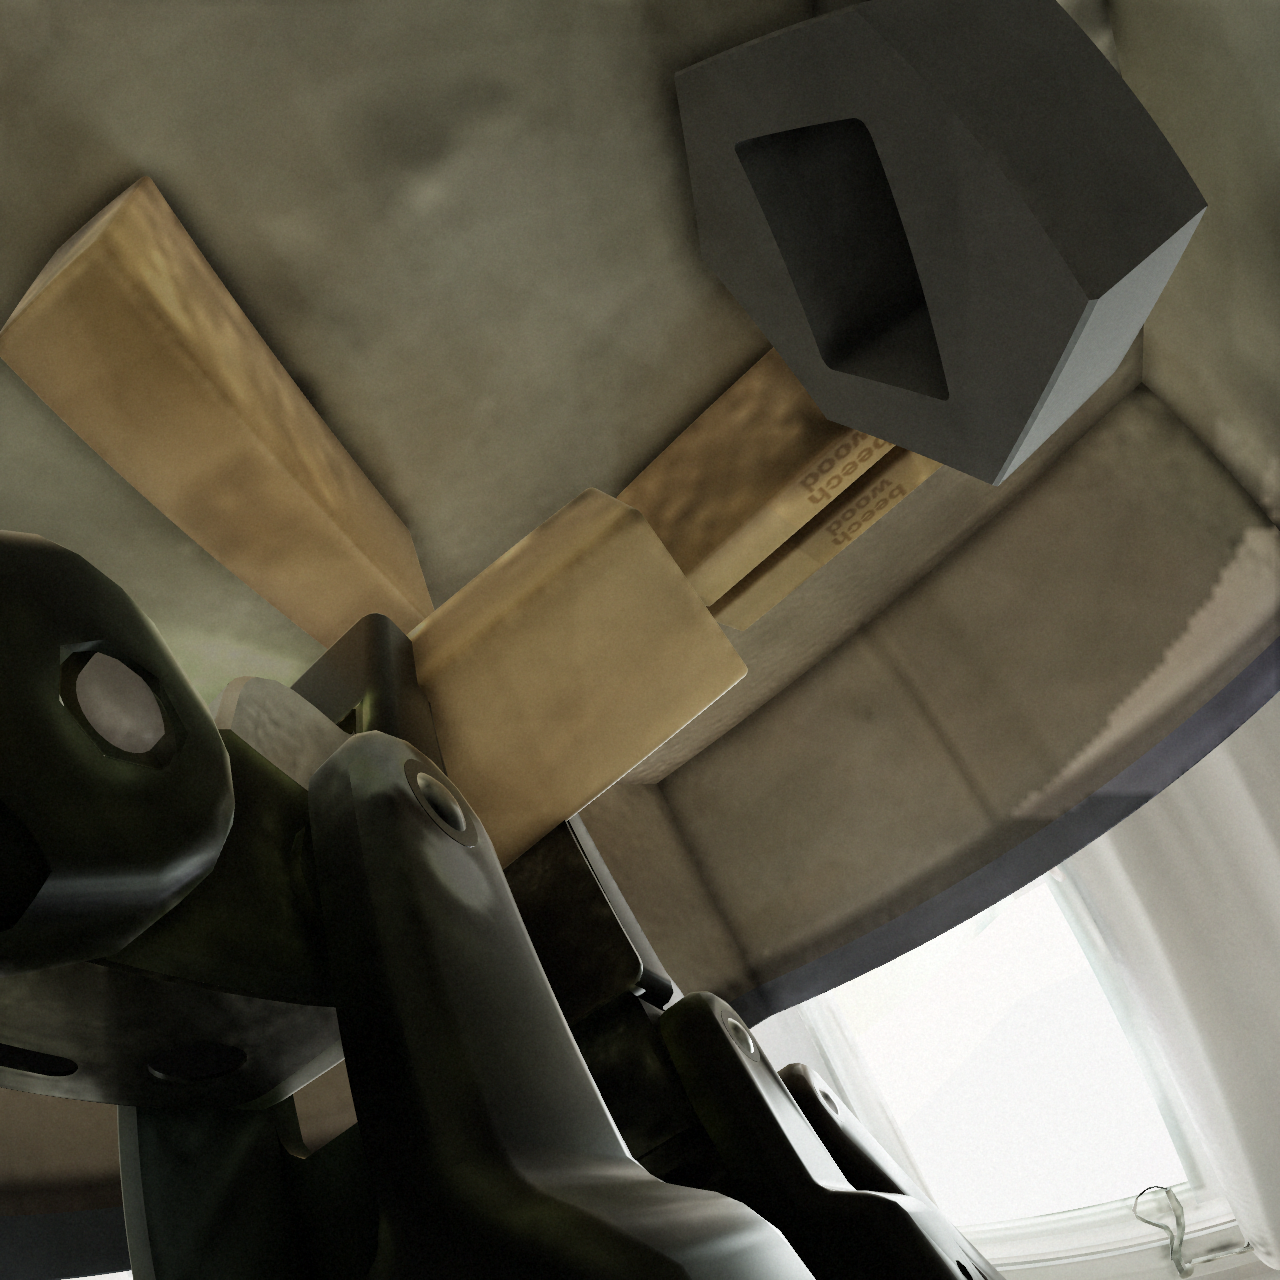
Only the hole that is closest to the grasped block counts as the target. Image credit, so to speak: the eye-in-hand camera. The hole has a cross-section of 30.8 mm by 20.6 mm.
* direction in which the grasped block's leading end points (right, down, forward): [0.76, -0.65, 0.06]
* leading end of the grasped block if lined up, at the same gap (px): (591, 429)
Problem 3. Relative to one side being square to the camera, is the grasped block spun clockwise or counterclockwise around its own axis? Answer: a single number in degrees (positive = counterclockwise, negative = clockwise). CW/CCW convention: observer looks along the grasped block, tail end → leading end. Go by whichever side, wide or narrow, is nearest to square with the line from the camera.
-29.9
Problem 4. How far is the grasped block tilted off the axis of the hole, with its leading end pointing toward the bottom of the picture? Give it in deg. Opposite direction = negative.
-1.8
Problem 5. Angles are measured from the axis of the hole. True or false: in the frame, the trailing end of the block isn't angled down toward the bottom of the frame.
False
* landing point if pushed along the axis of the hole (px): (868, 422)
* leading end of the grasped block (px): (671, 576)
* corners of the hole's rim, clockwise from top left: (729, 142), (863, 116), (951, 404), (825, 367)
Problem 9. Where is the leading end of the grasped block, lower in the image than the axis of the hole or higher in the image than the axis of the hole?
lower
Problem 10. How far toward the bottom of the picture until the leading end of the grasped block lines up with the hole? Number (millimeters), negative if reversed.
-17
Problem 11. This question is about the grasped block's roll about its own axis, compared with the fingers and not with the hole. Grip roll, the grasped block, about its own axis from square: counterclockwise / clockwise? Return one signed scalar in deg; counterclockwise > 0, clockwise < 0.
+1.6
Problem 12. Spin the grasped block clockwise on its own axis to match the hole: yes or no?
yes
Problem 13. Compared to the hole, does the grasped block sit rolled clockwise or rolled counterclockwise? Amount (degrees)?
counterclockwise, 8.0°
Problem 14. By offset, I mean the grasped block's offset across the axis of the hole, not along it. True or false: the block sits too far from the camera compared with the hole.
True
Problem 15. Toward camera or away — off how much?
16 mm away from the camera.
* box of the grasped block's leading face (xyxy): [589, 481, 753, 674]
